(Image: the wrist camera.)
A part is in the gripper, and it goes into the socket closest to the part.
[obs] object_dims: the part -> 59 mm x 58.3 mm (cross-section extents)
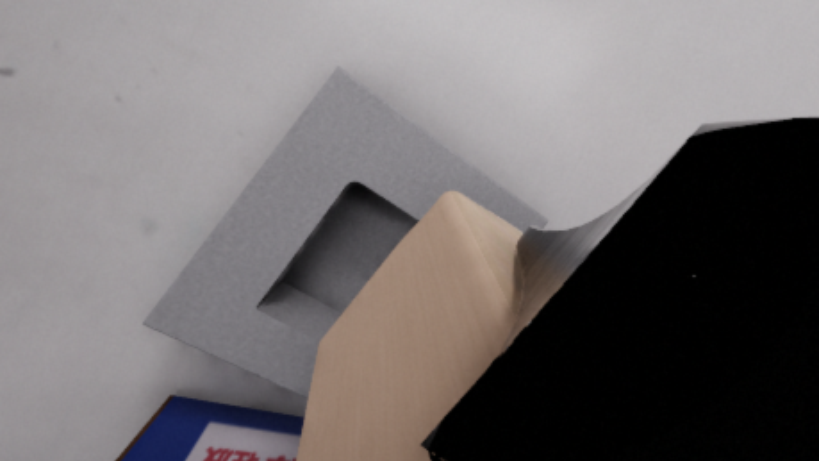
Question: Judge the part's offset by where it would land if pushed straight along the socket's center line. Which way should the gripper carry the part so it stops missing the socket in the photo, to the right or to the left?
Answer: It should carry it to the left.
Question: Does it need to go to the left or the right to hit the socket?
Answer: left
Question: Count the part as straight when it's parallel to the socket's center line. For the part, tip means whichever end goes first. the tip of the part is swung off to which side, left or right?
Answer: left
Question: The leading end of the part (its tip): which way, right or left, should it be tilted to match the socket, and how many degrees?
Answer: Right, 4°
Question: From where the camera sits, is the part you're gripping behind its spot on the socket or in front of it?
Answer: In front
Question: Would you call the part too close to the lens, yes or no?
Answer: Yes
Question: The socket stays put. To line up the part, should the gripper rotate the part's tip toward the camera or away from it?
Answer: Rotate the tip 15° away from the camera.
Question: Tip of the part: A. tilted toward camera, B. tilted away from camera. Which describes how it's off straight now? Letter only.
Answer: A
